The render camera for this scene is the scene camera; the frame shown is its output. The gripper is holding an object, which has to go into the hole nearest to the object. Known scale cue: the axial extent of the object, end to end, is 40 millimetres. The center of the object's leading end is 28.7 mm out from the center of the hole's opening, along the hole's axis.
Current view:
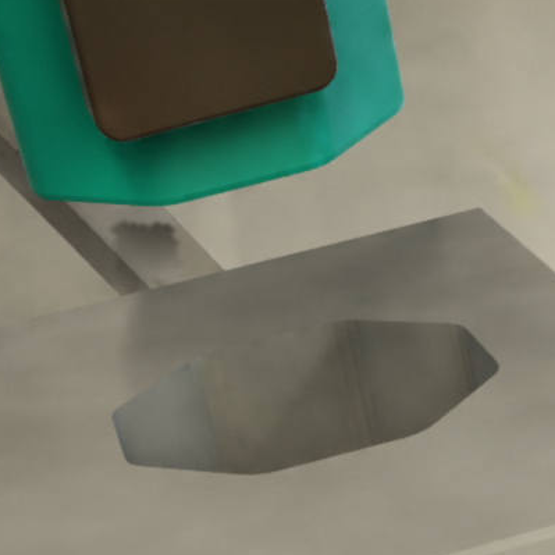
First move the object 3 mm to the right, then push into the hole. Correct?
No. Swing the object's back end 5 deg further from the camera, pivoting on its leading end. Then make that move, and push it straight in.
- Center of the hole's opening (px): (302, 390)
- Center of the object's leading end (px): (211, 132)
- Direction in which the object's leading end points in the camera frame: [0.16, 0.85, 0.50]
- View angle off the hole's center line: 70 deg
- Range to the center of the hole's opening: 21.9 cm
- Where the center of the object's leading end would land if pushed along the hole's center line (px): (273, 398)
